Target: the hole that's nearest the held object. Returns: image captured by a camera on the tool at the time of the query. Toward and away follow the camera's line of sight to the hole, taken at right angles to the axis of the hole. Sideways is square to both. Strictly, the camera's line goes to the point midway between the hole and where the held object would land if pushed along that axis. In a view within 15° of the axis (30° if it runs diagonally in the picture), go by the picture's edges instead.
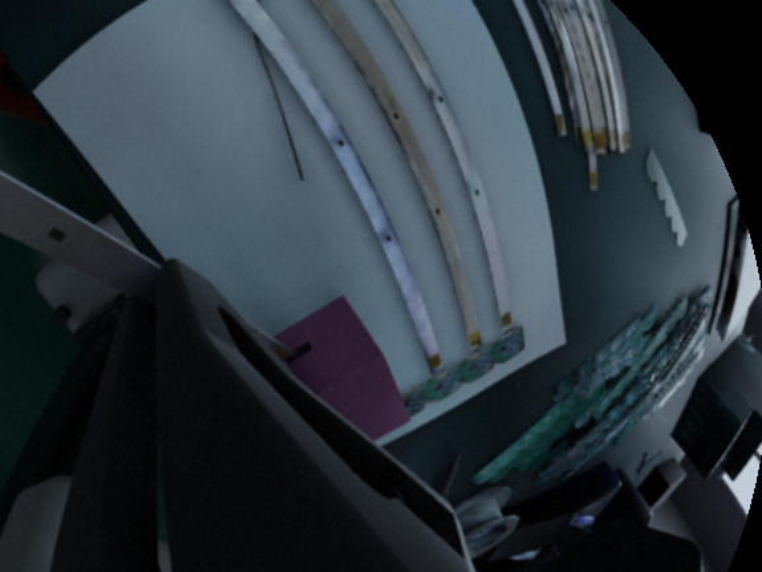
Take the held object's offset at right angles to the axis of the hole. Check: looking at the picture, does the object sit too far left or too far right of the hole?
Too far left
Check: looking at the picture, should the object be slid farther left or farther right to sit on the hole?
Farther right
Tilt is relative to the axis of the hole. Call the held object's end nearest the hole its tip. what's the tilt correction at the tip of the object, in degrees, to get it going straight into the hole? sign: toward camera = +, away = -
+18.7°
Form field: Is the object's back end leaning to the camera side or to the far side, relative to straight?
The back end leans 18.7° to the camera side.
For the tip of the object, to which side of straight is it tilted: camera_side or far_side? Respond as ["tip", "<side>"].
["tip", "far_side"]
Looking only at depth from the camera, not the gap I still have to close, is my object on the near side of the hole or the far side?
It's on the near side.
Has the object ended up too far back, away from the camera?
No
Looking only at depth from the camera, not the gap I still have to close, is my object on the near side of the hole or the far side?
It's on the near side.
